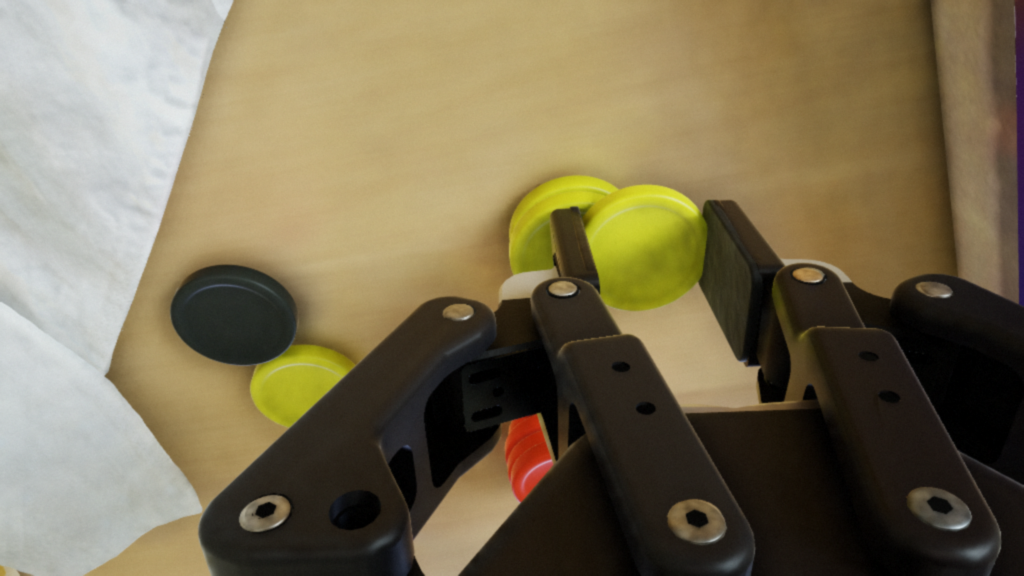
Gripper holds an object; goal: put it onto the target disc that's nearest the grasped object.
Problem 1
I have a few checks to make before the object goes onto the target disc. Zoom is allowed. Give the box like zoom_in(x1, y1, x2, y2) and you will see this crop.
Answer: zoom_in(380, 86, 870, 576)
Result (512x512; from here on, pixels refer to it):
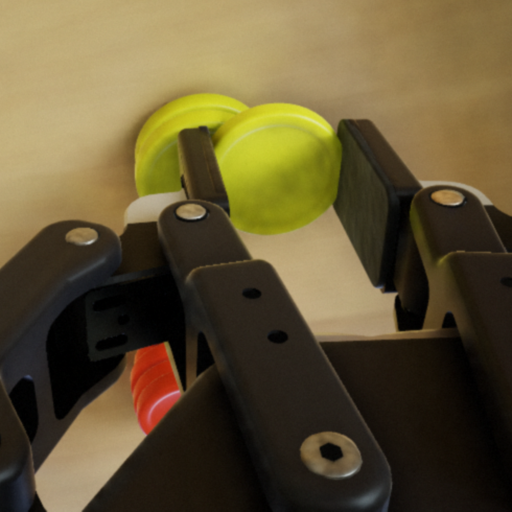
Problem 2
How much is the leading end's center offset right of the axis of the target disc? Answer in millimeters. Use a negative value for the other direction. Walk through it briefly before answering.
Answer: Leading end at (270, 165), target disc at (204, 180)
Gap along the axis ≈ 1.8 mm
Pushed straight on, it lands at (268, 161)
Its miss has a component of 67.0 px right
Scale that way ≈ 4.4 px/mm
Offset = 67.0 / 4.4 = 15.2 mm
Answer: 15.2
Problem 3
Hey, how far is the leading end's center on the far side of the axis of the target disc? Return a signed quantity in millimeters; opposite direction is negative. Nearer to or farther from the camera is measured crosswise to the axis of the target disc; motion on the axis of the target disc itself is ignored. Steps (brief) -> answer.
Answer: Leading end at (270, 165), target disc at (204, 180)
Gap along the axis ≈ 1.8 mm
Pushed straight on, it lands at (268, 161)
Its miss has a component of 1.2 px toward the camera
Scale that way ≈ 3.45 px/mm
Offset = 1.2 / 3.45 = 0.3 mm
Answer: -0.3
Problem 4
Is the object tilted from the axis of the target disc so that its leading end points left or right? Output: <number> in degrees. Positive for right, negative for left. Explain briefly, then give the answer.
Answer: Leading end at (270, 165)
10 mm back along its center line: (278, 188)
If it were straight, that would be at (279, 192)
The difference has a component of 0.3 px left
At about 4.71 px/mm, that's 0.3 / 4.71 = 0.1 mm
Its rear end leans asin(0.1 / 10) = 1° that way, so its leading end points right
Answer: 1
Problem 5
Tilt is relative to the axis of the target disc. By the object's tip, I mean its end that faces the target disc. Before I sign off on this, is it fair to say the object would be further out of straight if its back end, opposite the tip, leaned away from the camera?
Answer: No
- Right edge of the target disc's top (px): (272, 161)
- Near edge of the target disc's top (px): (187, 124)
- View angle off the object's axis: 32°
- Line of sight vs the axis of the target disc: 38°
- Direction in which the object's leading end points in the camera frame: [-0.02, -0.55, 0.84]
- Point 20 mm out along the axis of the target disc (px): (216, 236)
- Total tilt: 6°
